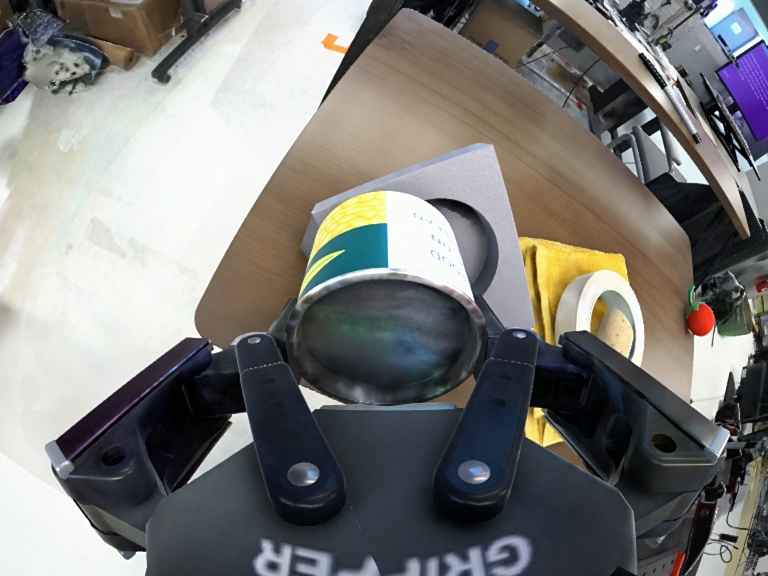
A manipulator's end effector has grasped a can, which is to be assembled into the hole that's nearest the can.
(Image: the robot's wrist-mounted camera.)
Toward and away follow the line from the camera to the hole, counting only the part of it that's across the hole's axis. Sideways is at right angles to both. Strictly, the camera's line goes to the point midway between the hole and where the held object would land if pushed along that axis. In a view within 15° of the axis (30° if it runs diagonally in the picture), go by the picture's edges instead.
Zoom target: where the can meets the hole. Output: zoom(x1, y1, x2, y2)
zoom(100, 0, 520, 420)
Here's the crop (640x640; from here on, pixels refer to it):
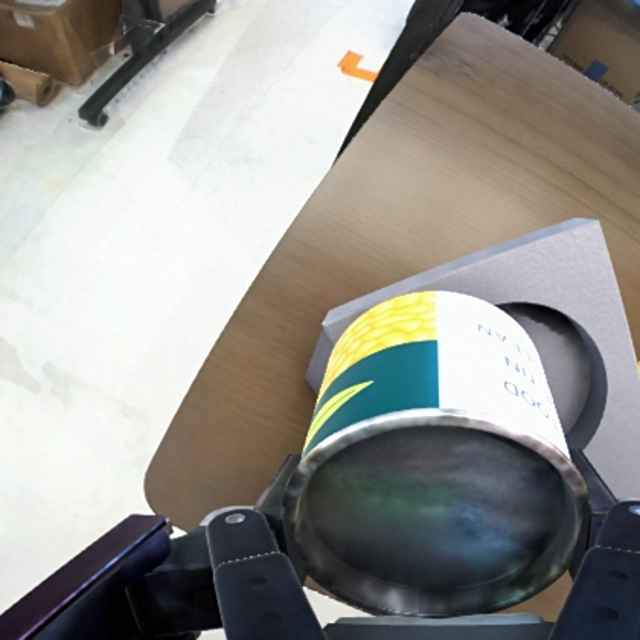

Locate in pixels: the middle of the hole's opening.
[515, 399]

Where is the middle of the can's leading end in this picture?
[434, 390]

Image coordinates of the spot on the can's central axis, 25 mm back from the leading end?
[435, 446]

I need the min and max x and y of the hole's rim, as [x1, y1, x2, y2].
[417, 302, 607, 485]

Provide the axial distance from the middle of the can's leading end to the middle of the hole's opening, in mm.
13

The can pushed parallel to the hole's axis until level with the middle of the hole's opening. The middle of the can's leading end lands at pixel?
[431, 377]

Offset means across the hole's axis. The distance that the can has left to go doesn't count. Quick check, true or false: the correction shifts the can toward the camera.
False

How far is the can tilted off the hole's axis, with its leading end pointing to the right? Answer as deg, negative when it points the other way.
10

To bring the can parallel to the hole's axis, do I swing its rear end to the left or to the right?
right

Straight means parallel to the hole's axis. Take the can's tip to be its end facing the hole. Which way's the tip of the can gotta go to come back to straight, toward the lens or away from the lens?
Away
